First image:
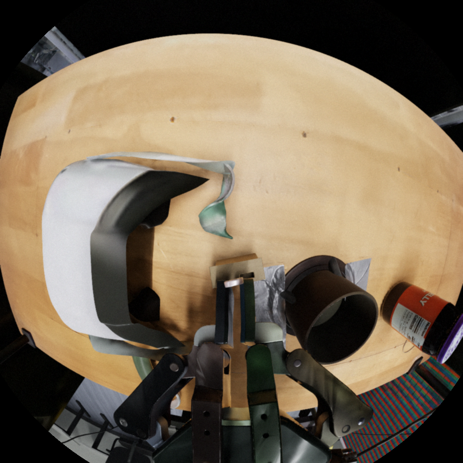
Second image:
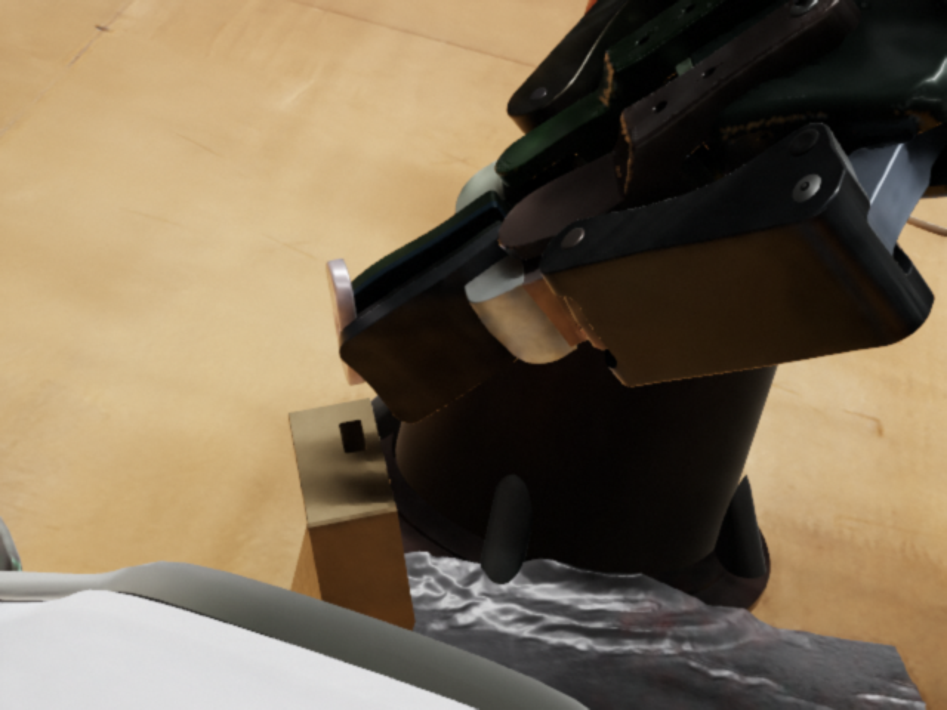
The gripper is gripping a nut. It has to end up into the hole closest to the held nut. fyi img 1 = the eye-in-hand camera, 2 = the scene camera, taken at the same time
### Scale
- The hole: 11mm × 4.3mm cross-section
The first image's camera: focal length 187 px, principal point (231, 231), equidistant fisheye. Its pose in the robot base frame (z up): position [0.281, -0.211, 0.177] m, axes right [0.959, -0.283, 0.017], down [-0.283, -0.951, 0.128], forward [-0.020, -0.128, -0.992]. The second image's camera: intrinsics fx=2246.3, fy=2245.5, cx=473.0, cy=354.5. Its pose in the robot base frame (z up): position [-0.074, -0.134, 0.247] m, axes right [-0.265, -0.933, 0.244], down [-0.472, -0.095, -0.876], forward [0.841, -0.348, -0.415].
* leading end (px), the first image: (236, 281)
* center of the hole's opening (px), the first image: (246, 276)
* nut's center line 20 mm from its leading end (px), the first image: (233, 282)
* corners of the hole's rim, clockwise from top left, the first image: (238, 274), (253, 271), (254, 277), (239, 280)
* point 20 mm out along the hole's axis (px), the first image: (246, 276)
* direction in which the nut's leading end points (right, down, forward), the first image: [0.09, 0.22, 0.97]
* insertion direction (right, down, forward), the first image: [0.09, 0.23, 0.97]
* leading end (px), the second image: (355, 379)
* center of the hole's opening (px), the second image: (352, 436)
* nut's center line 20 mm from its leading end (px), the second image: (339, 284)
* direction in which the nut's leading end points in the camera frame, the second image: [0.11, 0.85, 0.51]
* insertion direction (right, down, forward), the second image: [0.12, 0.85, 0.51]
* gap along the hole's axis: 16.4 mm
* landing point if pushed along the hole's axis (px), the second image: (367, 454)
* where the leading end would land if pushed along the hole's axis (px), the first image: (237, 280)
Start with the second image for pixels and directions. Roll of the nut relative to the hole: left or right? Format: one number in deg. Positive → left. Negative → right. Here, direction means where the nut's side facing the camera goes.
-4
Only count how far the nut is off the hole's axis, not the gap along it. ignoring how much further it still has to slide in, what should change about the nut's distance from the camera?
make it farther
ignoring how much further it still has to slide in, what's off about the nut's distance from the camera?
it's too close
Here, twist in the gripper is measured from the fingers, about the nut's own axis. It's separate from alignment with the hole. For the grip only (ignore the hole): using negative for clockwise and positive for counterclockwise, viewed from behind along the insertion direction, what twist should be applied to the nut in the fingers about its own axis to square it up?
-10°
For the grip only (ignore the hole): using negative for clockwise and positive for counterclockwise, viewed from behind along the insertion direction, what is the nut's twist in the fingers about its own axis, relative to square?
10°
